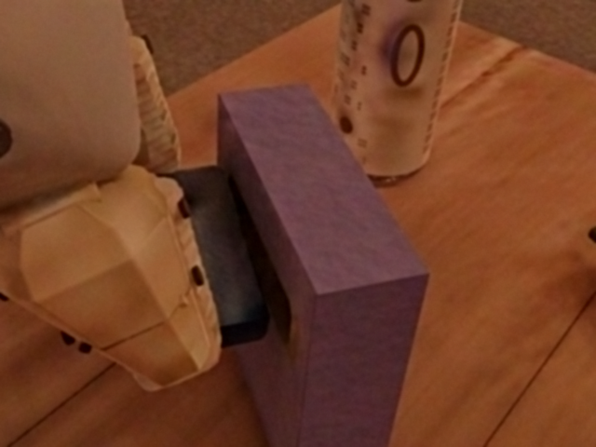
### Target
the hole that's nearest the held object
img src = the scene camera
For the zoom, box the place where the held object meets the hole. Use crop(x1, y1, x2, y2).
crop(100, 60, 410, 370)
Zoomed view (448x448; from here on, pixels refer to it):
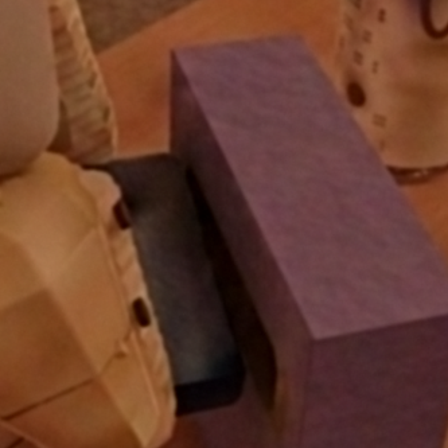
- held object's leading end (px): (210, 269)
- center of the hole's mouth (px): (226, 280)
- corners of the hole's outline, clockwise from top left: (185, 155), (278, 360), (272, 423), (184, 216)
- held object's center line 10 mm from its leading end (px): (175, 275)
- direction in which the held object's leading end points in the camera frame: [0.95, -0.16, 0.25]
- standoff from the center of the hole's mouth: 3.3 mm
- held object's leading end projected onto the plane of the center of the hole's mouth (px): (222, 267)

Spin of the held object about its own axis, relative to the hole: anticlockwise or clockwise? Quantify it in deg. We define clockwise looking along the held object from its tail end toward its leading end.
11 degrees clockwise

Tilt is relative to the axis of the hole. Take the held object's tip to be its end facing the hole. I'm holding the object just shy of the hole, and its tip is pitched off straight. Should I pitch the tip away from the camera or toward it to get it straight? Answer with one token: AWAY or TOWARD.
AWAY

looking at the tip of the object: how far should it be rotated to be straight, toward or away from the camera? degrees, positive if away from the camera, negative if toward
+2°
